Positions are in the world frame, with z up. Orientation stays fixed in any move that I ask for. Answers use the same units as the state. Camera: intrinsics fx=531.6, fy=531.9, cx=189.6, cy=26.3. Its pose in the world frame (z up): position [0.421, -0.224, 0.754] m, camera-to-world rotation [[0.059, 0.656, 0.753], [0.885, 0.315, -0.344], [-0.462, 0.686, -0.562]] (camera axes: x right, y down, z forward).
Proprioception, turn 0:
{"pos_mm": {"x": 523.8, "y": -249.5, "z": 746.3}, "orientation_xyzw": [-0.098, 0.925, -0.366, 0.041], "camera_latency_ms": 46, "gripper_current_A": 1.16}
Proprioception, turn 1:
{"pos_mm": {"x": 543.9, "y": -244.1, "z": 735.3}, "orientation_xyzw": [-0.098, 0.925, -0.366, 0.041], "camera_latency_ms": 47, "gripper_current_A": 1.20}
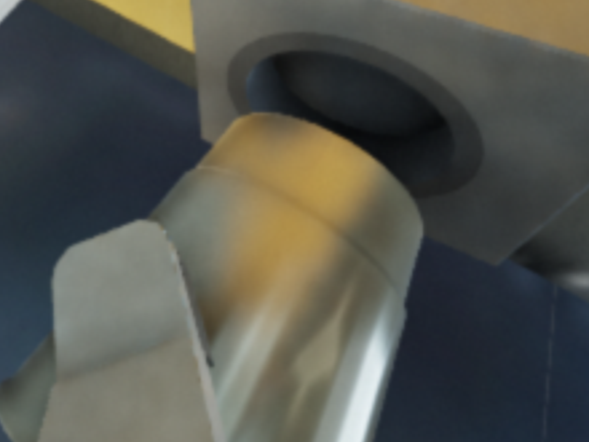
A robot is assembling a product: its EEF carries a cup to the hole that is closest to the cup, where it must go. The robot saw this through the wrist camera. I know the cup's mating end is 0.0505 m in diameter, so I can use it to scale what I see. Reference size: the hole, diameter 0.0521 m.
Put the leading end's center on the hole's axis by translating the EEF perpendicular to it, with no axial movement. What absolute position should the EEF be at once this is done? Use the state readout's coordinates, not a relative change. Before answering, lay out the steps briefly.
Now at {"x": 543.9, "y": -244.1, "z": 735.3}
Move by {"x": 0.1, "y": -0.1, "z": 0.0}
x: 543.9 + 0.1 = 544.0
y: -244.1 - 0.1 = -244.2
z: 735.3 + 0.0 = 735.3
Final answer: {"x": 544.0, "y": -244.2, "z": 735.3}
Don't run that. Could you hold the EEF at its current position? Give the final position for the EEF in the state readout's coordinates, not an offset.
{"x": 543.9, "y": -244.1, "z": 735.3}
